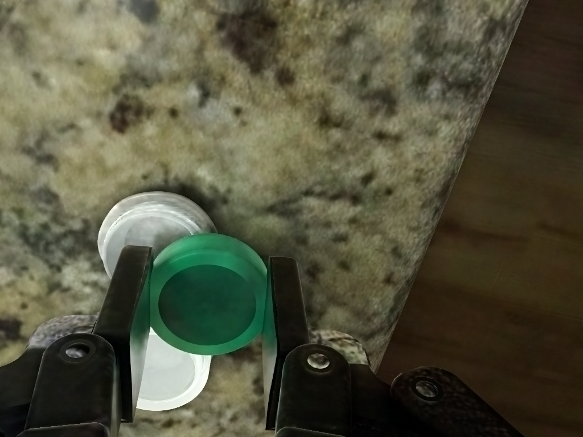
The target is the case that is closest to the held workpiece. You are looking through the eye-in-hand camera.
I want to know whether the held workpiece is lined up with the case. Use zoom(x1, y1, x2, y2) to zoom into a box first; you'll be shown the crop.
zoom(30, 110, 350, 430)
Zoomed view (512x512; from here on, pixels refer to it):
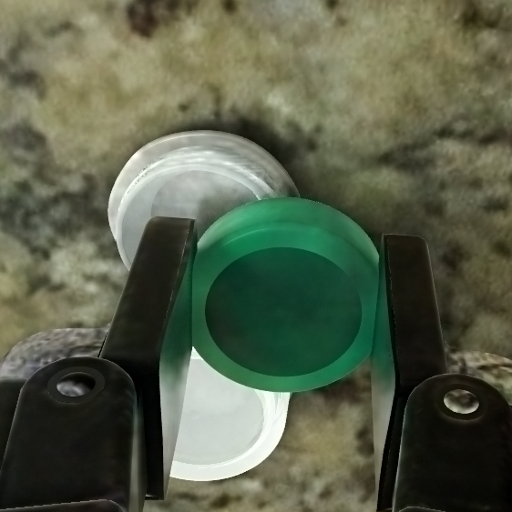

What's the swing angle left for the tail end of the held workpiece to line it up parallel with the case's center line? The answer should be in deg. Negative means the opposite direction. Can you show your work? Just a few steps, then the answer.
Leading end at x=286, y=281
10 mm back along its center line: x=283, y=317
If it were straight, that would be at x=280, y=317
The difference has a component of 3.5 px right
At about 6.69 px/mm, that's 3.5 / 6.69 = 0.5 mm
Its tail end leans asin(0.5 / 10) = 3° that way, so its leading end points left
Final answer: 3

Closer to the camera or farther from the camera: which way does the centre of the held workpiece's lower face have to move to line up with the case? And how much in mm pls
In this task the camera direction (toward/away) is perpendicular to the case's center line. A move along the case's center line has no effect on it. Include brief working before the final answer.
Leading end at x=286, y=281, case at x=201, y=240
Gap along the axis ≈ 1.7 mm
Pushed straight on, it lands at x=287, y=275
Its miss has a component of 13.3 px farther from the camera
Scale that way ≈ 5.35 px/mm
Offset = 13.3 / 5.35 = 2.5 mm
Final answer: 2.5 mm closer
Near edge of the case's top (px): x=218, y=166
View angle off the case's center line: 32 degrees
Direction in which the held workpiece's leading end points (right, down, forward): [-0.07, -0.44, 0.89]
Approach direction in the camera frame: [-0.02, -0.44, 0.90]
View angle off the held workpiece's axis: 33 degrees
